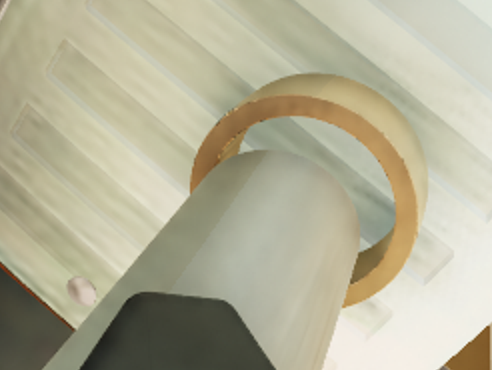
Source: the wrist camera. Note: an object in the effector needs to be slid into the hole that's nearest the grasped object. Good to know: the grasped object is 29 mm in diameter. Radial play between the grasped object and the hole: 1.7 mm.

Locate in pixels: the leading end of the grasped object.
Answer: [274, 229]

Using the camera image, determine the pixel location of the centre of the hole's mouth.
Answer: [299, 209]

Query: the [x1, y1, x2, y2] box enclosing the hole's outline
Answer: [210, 117, 394, 293]

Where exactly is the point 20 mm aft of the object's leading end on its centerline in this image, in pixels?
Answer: [241, 289]

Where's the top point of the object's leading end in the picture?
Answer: [274, 148]

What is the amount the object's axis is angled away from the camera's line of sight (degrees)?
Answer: 30 degrees

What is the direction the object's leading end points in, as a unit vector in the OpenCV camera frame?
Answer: [0.26, -0.24, 0.93]

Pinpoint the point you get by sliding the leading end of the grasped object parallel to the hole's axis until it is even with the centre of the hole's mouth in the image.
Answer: [281, 220]

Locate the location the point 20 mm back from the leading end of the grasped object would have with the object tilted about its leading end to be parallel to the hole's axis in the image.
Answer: [233, 286]

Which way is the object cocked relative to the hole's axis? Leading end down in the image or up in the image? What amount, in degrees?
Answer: up, 1 degree

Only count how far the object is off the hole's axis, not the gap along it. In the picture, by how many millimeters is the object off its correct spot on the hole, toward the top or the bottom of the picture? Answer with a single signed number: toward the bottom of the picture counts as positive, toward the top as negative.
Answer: +3 mm

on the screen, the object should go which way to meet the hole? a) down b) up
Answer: b

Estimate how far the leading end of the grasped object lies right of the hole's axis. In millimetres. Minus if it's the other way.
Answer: -3

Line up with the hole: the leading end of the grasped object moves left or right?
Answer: right
